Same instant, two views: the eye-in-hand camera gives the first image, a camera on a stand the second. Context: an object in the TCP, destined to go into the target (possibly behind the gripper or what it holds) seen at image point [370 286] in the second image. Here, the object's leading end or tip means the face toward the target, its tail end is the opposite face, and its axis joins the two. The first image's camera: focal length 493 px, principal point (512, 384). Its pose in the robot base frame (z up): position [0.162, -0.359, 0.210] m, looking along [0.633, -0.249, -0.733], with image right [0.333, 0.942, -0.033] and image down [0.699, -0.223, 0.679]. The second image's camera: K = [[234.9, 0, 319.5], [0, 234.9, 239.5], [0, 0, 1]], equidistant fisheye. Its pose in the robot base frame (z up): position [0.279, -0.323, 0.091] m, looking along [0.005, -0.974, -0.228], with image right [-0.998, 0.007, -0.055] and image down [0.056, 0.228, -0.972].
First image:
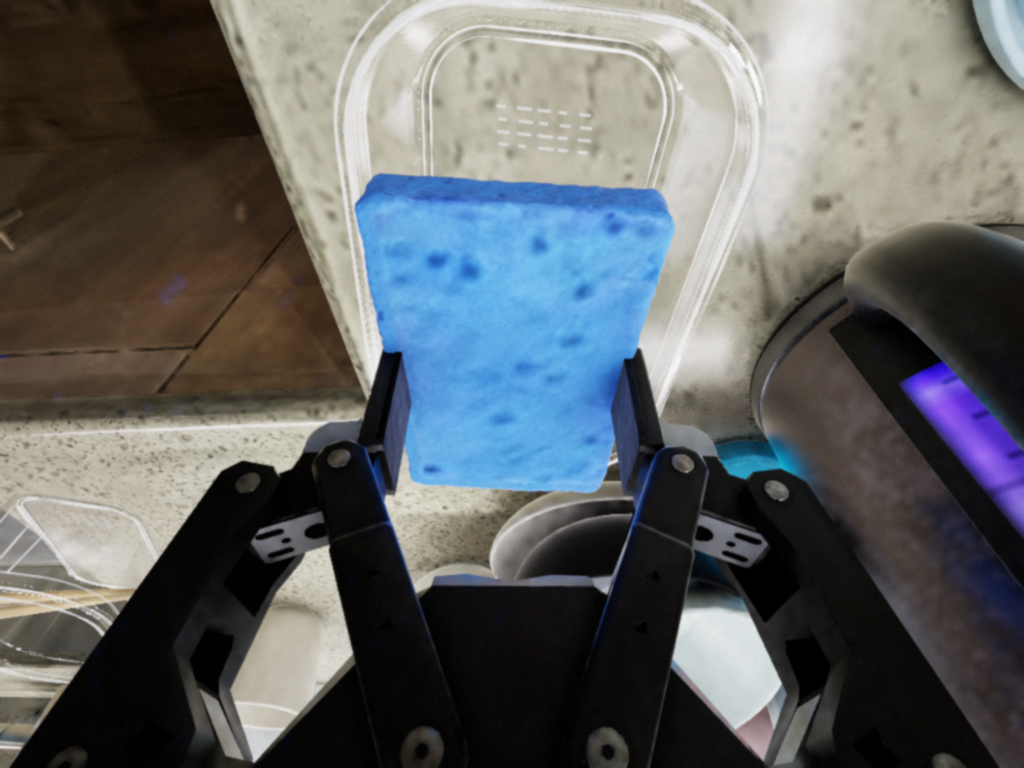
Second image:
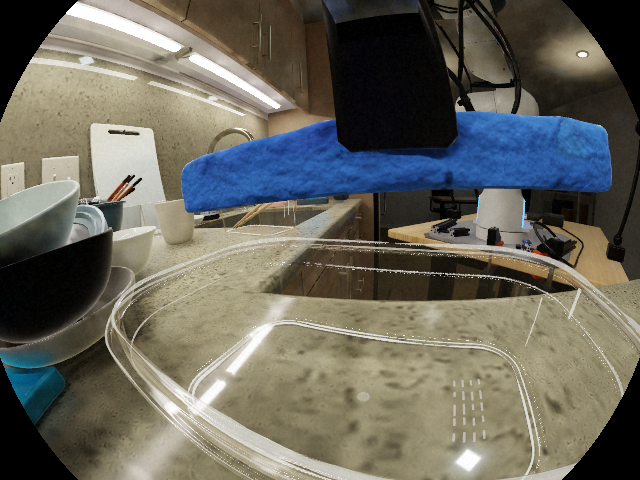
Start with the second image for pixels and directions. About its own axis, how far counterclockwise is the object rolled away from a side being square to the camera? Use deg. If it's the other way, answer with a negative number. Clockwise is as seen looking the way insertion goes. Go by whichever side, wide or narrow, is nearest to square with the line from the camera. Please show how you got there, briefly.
Across its leading end, its midline runs from (250, 203) to (548, 187)
Square to the camera, that would run from (246, 204) to (544, 187)
So it's rolled about 3° clockwise
Answer: -3
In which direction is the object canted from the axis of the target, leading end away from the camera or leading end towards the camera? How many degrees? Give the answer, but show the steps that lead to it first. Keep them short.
If it were straight, the object would be seen about 89° from end-on
It's seen about 89° from end-on
Its tail end leans 89 - 89 = 0°
Answer: 0°
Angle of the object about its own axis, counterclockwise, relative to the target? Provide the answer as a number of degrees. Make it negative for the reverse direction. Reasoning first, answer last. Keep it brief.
Across its leading end, its midline runs from (250, 203) to (548, 187)
Matched to the target, that would run from (255, 202) to (553, 188)
So it's rolled about 3° counterclockwise
Answer: 3
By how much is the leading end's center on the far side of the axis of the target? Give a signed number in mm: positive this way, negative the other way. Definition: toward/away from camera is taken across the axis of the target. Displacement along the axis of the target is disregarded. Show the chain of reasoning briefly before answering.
The second image: leading end at (395, 189), target at (370, 286)
The first image: leading end at (511, 355), target at (529, 318)
Let g be the gap along the axis, d the offset away from the second image's camera, and s the offset to the right in the second image
s ≈ 8.1 mm
In the second image it looks 30.5 mm out along the axis: 0.91 g + 0.42 d - 0.02 s = 30.5
In the first image it looks -5.6 mm across the axis (right is positive): -1.0 d - 0.05 s = -5.6
Solving: g = 31.3 mm, d = 5.2 mm
Answer: 5.2
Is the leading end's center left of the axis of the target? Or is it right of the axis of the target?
Right
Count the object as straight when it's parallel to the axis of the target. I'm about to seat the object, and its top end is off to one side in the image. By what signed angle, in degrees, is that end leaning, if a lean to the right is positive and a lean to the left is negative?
-3°
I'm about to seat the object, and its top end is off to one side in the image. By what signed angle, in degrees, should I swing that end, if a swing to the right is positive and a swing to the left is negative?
3°
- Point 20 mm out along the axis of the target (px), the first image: (529, 351)
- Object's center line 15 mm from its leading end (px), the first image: (509, 389)
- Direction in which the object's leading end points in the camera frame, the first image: [0.04, -0.72, 0.70]
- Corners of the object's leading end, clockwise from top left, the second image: (178, 216), (290, 197), (509, 185), (621, 195)
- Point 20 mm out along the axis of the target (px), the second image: (370, 227)
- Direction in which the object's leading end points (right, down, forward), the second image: [0.10, 0.97, 0.20]
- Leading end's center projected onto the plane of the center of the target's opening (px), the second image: (393, 280)
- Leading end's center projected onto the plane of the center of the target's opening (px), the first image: (514, 300)
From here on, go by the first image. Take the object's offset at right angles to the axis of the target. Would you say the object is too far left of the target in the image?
Yes
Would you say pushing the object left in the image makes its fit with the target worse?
Yes
